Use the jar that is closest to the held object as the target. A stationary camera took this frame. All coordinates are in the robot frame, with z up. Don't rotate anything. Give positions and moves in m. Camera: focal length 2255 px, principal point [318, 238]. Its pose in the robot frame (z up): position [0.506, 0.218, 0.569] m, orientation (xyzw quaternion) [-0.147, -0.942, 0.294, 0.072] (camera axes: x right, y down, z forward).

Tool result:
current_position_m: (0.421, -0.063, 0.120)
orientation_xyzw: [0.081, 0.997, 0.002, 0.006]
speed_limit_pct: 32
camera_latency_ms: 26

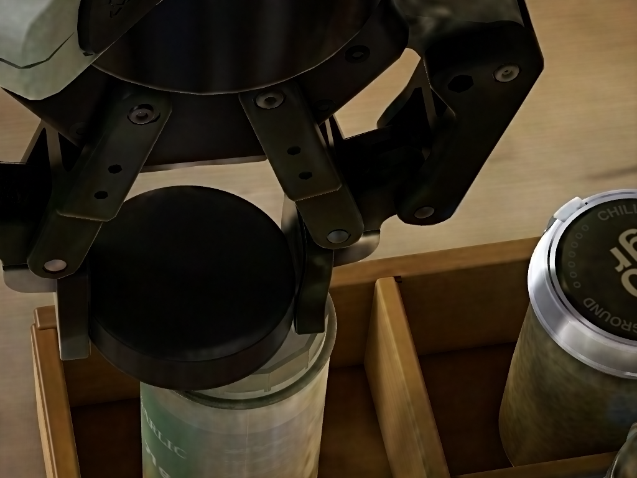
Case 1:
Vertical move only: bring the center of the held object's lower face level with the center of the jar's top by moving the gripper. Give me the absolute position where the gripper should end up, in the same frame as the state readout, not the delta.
(0.421, -0.063, 0.114)
